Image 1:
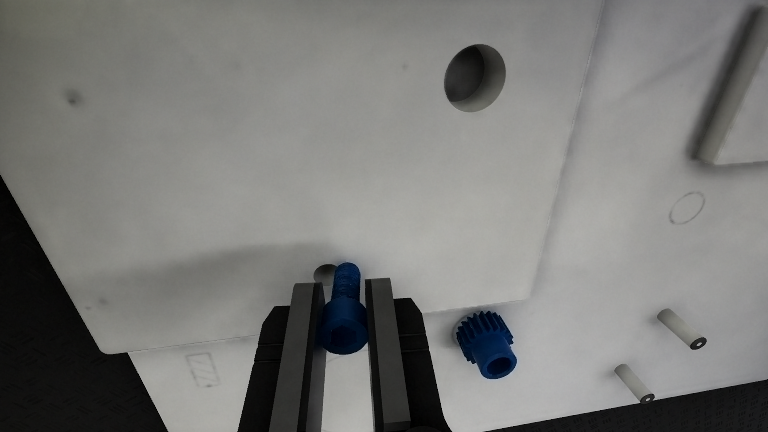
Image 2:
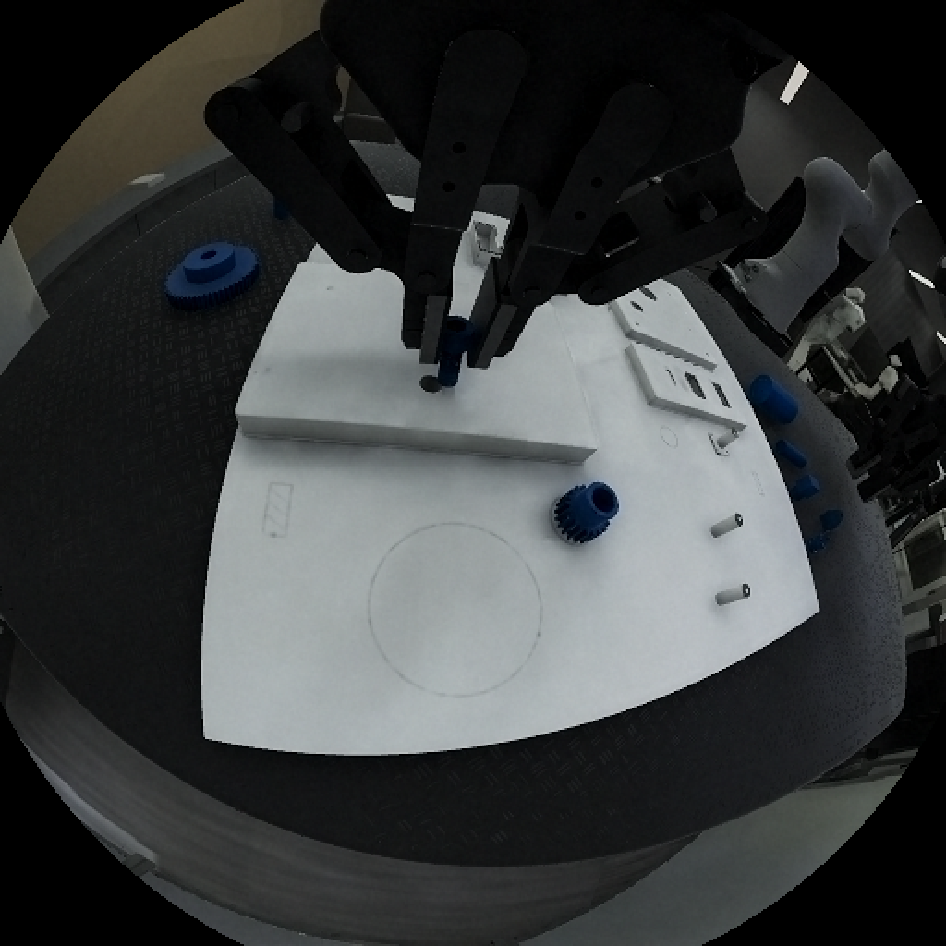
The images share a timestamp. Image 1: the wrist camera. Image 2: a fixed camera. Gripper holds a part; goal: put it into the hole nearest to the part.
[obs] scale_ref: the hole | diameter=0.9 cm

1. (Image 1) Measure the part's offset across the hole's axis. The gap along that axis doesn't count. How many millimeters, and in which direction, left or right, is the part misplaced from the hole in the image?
6.5 mm, right
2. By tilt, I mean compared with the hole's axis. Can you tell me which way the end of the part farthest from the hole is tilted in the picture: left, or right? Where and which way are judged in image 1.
Left
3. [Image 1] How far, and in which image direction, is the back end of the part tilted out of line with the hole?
7° to the left
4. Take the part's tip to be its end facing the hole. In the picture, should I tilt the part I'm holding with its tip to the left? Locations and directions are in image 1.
Yes
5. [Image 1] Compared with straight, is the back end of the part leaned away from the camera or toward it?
Toward the camera
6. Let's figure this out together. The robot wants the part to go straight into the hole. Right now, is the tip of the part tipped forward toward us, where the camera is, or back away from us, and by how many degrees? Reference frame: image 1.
Back away from us, 2 degrees.
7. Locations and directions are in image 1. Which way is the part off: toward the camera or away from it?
Toward the camera, 1.3 mm.
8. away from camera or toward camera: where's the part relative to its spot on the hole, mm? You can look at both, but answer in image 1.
toward camera, 1.3 mm
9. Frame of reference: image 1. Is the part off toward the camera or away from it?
toward
